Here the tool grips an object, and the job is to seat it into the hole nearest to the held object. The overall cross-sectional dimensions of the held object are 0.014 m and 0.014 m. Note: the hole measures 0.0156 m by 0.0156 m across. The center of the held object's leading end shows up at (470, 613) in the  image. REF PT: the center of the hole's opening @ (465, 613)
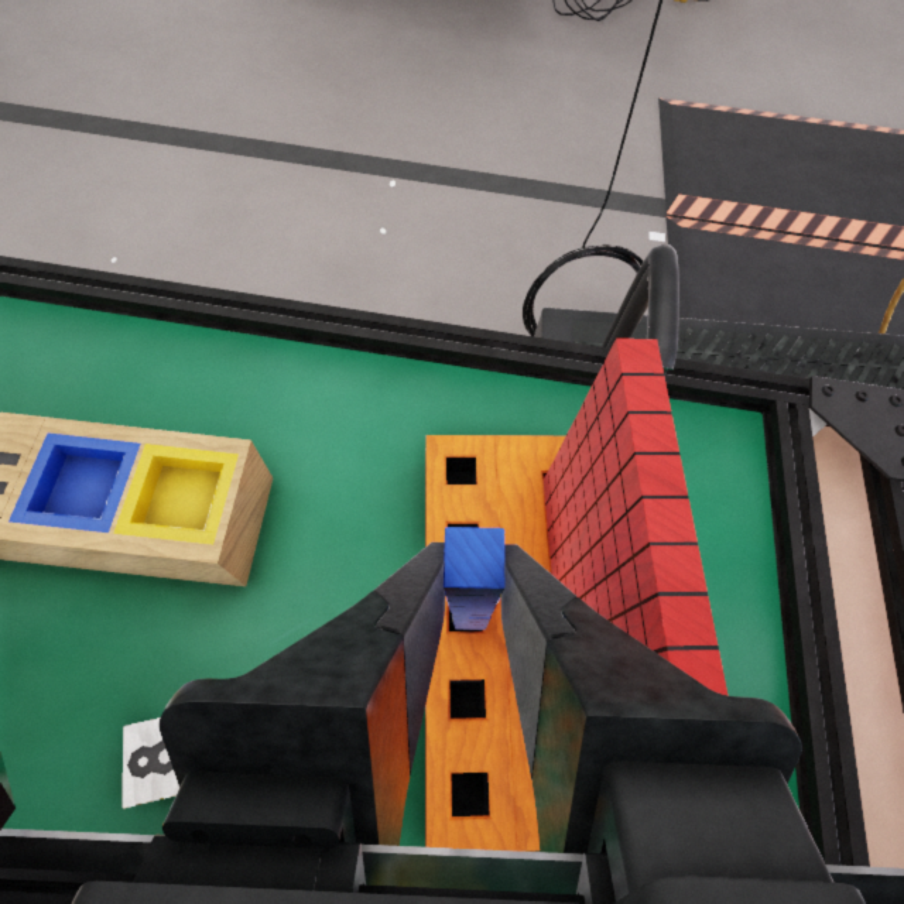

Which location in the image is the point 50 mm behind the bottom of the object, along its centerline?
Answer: (471, 601)
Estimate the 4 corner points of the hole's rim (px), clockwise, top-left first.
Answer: (447, 596), (482, 595), (483, 632), (447, 632)
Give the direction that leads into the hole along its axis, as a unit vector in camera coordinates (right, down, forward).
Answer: [-0.05, 0.42, 0.91]
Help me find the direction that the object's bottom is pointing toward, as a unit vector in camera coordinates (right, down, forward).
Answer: [0.02, 0.35, 0.94]
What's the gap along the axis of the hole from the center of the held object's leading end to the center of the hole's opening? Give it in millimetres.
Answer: Unclear when looking along the axis: probably 0 to 18 mm. A side view would settle it.
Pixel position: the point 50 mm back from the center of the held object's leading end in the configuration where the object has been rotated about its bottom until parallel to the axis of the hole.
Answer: (481, 590)
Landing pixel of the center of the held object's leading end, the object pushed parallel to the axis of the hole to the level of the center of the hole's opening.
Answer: (470, 614)
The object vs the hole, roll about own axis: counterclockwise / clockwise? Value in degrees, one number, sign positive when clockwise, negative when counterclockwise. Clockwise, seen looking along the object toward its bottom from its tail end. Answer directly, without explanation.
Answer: 2
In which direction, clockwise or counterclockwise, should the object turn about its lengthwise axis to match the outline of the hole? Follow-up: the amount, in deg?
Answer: Counterclockwise, 2°
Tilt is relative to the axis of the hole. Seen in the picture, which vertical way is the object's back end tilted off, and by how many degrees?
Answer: Down, 4°
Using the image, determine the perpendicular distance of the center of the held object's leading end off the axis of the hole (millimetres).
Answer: 2 mm
